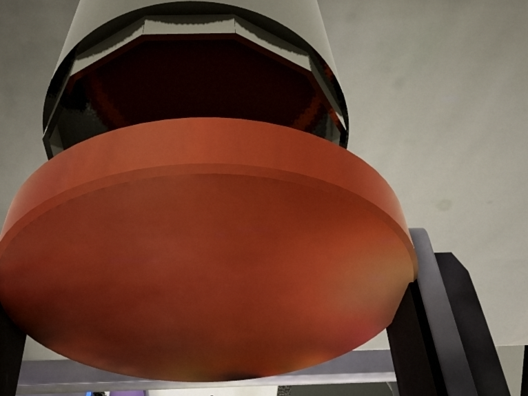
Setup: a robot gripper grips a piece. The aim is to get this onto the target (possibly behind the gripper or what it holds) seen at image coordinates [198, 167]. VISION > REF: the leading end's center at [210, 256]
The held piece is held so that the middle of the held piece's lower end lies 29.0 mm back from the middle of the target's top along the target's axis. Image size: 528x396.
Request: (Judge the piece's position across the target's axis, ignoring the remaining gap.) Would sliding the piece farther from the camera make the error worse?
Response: No
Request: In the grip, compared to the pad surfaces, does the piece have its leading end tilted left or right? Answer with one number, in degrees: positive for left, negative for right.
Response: 0
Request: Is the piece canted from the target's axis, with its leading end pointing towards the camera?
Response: Yes
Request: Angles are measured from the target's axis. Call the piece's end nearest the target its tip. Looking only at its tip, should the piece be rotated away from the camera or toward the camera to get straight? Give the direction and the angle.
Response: Away from the camera, 10°
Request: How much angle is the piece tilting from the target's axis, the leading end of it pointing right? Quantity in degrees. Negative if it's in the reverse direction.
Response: 0
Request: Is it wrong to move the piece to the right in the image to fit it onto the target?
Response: Yes
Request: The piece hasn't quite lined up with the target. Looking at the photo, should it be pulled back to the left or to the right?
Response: It should be pulled back to the left.
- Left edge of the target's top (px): [46, 164]
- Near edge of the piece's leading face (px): [215, 116]
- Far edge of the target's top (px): [198, 266]
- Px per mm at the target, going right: 4.3
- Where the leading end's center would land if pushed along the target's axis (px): [211, 163]
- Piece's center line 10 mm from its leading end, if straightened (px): [210, 297]
